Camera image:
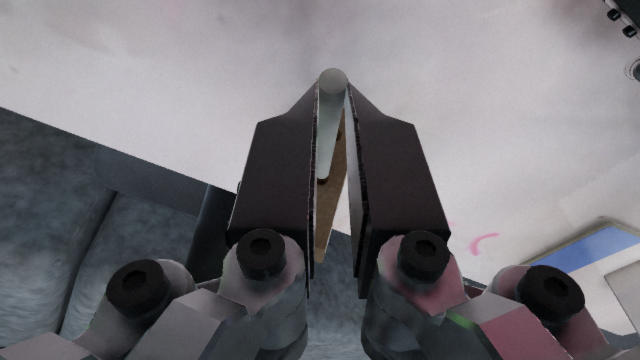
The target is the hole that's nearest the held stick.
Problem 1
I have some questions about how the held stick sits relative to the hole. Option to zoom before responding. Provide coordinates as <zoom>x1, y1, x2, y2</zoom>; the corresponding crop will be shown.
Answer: <zoom>270, 110, 370, 210</zoom>
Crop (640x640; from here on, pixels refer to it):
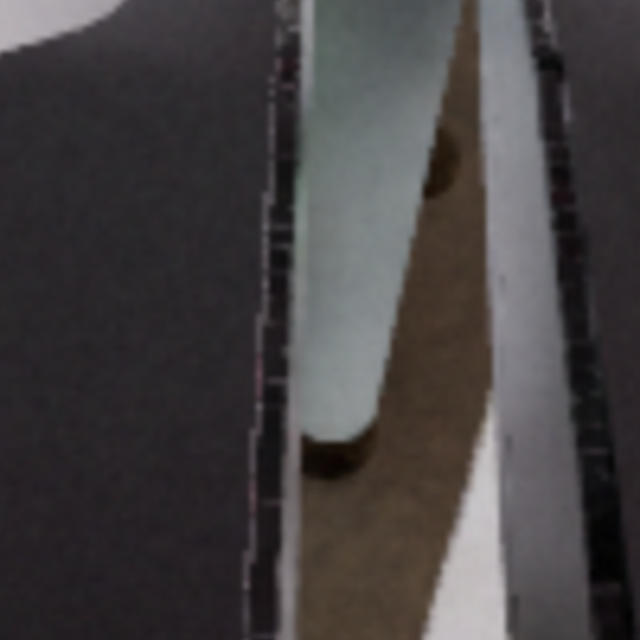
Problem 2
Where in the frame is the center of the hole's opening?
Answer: (325, 432)
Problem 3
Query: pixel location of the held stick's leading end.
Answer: (332, 400)
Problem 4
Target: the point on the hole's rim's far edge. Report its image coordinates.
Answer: (330, 385)
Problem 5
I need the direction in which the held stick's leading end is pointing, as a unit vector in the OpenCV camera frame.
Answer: [-0.02, 0.21, 0.98]
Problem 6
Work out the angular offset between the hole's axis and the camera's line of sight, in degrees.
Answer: 28 degrees
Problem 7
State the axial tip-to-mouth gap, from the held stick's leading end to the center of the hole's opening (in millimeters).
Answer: 6 mm
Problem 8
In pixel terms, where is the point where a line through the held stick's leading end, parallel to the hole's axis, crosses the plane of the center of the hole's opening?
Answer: (329, 433)
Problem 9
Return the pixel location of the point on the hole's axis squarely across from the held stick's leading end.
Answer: (328, 398)
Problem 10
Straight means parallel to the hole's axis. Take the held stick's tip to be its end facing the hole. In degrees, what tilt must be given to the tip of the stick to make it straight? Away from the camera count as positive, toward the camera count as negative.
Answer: -15°
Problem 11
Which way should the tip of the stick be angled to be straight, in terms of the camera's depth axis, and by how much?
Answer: Toward the camera, 15°
